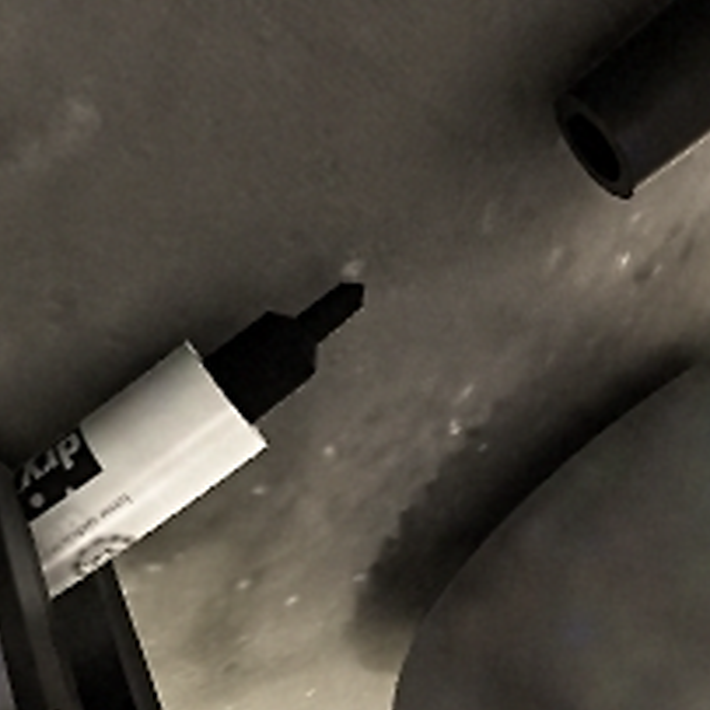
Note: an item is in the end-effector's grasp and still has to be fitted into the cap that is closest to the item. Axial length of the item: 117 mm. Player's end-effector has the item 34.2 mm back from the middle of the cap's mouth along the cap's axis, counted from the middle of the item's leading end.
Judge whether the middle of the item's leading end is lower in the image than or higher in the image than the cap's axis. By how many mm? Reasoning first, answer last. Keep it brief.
Leading end at (365,284), cap at (593,146)
Gap along the axis ≈ 34.2 mm
Pushed straight in, it lands at (583,124)
Its miss has a component of 23.7 px up in the image
Scale that way ≈ 7.88 px/mm
Offset = 23.7 / 7.88 = 3.0 mm
Answer: Higher, 3.0 mm
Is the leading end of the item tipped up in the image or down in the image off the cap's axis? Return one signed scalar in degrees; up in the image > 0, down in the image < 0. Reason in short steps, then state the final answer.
Leading end at (365,284)
30 mm back along its center line: (166,439)
If it were straight, that would be at (155,422)
The difference has a component of 20.1 px down in the image
At about 8.26 px/mm, that's 20.1 / 8.26 = 2.4 mm
Its rear end leans asin(2.4 / 30) = 5° that way, so its leading end points up in the image
Answer: 5
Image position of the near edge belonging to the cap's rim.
(605,138)
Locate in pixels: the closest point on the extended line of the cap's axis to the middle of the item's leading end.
(377,305)
